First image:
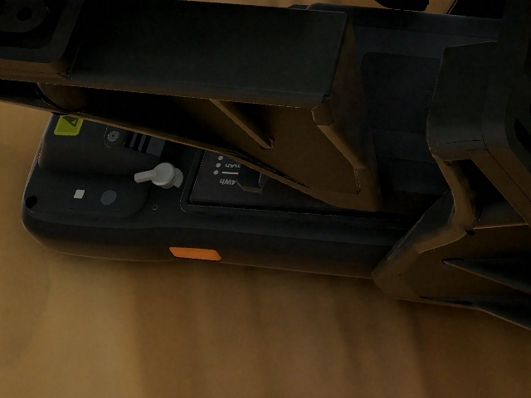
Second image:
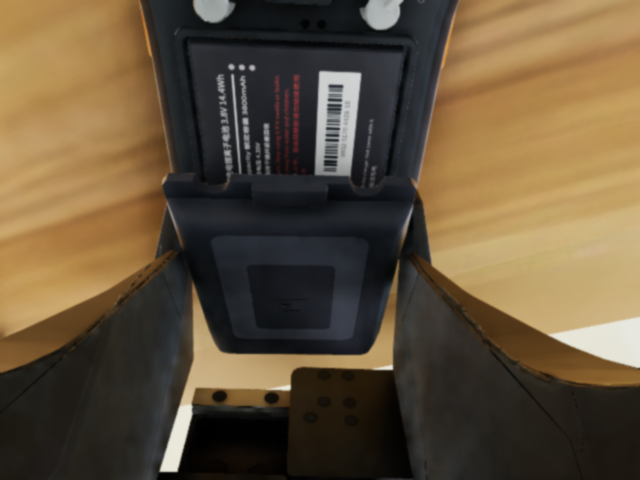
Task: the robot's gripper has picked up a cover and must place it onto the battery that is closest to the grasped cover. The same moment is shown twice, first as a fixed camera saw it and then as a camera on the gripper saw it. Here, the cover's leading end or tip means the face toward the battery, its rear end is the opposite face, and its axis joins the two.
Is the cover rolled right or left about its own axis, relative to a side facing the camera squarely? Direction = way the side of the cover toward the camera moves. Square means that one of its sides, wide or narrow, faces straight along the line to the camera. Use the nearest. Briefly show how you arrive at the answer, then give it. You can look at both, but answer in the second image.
Across its leading end, its midline runs from (192, 273) to (392, 275)
Square to the camera, that would run from (192, 271) to (392, 277)
So it's rolled about 2° left
=> left

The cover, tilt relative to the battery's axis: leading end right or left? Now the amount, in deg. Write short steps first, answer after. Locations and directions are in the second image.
Leading end at (293, 274)
10 mm back along its center line: (292, 304)
If it were straight, that would be at (292, 301)
The difference has a component of 0.3 px right
At about 3.47 px/mm, that's 0.3 / 3.47 = 0.1 mm
Its rear end leans asin(0.1 / 10) = 1° that way, so its leading end points left
=> 1 degree left

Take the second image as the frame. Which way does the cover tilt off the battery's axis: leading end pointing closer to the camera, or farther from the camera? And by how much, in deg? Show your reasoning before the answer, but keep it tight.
If it were straight, the cover would be seen about 50° from end-on
It's seen about 59° from end-on
Its rear end leans 59 - 50 = 9° farther from the camera, so its leading end points closer to the camera
=> 9 degrees closer

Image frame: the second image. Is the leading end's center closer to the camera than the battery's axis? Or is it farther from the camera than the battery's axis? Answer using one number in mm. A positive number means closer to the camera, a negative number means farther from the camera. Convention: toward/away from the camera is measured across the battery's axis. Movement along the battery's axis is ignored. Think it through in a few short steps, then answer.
The second image: leading end at (293, 274), battery at (296, 174)
The first image: leading end at (431, 115), battery at (331, 130)
Let g be the gap along the axis, d the offset away from the second image's camera, and s the offset to the right in the second image
s ≈ 0.4 mm
In the second image it looks 29.7 mm out along the axis: 0.64 g + 0.77 d = 29.7
In the first image it looks -7.0 mm out along the axis: 0.61 g - 0.45 d + 0.65 s = -7.0
Solving: g = 10.3 mm, d = 30.0 mm
=> -30.0

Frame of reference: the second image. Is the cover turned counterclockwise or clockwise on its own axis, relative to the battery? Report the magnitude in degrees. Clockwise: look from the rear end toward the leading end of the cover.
1 degree counterclockwise

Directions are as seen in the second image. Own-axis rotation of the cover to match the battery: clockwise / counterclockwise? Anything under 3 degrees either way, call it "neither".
neither

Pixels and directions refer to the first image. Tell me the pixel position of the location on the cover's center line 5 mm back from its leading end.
(430, 104)

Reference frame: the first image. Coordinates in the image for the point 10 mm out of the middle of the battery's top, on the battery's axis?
(322, 109)

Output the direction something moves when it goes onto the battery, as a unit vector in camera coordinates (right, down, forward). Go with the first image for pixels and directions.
[0.30, 0.51, 0.81]

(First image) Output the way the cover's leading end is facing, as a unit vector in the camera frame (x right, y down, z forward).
[0.15, 0.50, 0.85]

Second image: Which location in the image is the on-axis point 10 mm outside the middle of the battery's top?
(295, 199)

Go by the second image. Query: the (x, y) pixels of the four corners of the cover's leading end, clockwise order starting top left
(159, 171), (419, 176), (376, 338), (213, 336)

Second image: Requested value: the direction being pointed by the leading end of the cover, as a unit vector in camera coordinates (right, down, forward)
[0.00, -0.82, 0.57]

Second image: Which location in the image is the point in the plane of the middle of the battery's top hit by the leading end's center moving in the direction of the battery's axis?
(294, 249)

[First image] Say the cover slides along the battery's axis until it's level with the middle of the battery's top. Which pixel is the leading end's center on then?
(438, 136)

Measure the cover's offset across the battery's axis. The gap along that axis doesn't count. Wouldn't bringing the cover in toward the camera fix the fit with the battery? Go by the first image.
No
